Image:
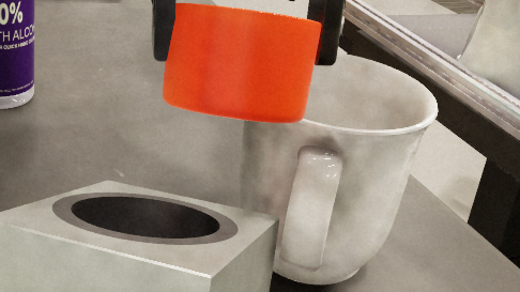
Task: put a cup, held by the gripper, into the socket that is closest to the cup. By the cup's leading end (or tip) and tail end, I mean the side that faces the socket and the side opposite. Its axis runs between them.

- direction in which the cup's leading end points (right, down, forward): [-0.14, 0.99, 0.02]
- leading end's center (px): [231, 112]
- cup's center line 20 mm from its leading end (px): [239, 56]

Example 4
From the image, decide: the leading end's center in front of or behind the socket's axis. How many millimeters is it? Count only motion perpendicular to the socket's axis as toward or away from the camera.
in front, 13.4 mm

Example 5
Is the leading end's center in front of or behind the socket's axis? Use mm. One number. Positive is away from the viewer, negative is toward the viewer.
-13.4
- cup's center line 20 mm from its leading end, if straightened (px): [239, 56]
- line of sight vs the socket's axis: 76°
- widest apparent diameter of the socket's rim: 150 px
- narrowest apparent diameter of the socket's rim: 38 px
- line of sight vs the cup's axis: 85°
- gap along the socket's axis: 43.9 mm
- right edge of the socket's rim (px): [219, 225]
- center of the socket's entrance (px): [146, 215]
